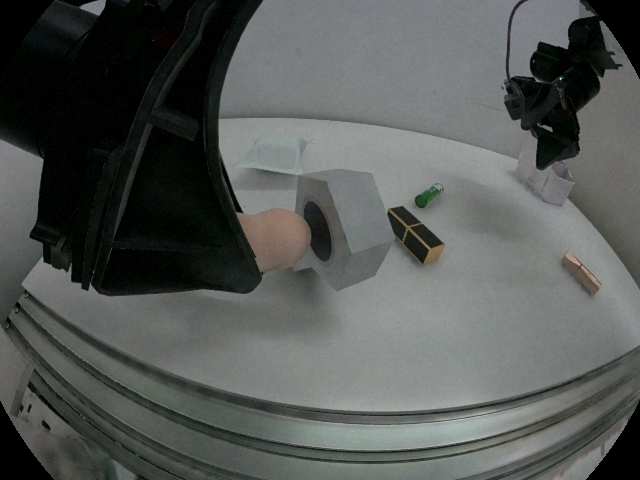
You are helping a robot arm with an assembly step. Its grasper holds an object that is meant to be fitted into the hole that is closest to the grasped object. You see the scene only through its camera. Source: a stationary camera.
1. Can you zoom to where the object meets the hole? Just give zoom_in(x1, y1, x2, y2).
zoom_in(230, 180, 350, 300)
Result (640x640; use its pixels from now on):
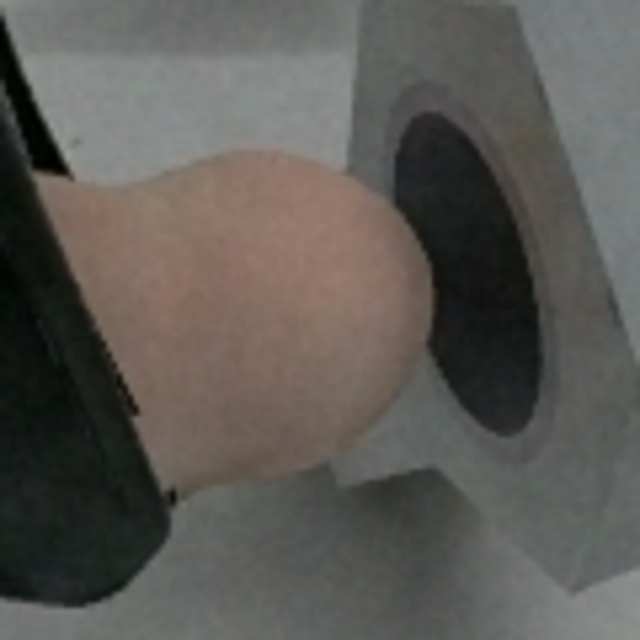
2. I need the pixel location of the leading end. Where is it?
(426, 268)
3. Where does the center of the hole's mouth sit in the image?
(460, 276)
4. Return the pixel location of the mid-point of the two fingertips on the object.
(142, 362)
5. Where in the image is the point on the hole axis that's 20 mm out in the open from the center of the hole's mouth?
(290, 323)
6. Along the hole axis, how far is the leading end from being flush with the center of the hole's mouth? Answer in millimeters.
4 mm
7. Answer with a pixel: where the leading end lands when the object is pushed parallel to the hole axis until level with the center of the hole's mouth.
(457, 260)
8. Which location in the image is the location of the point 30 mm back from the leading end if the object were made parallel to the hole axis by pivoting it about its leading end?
(162, 342)
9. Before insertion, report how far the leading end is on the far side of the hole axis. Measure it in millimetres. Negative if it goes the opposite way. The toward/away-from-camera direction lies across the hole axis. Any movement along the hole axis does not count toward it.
-1
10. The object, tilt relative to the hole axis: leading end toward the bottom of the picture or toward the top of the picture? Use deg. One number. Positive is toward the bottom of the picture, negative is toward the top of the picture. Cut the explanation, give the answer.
1
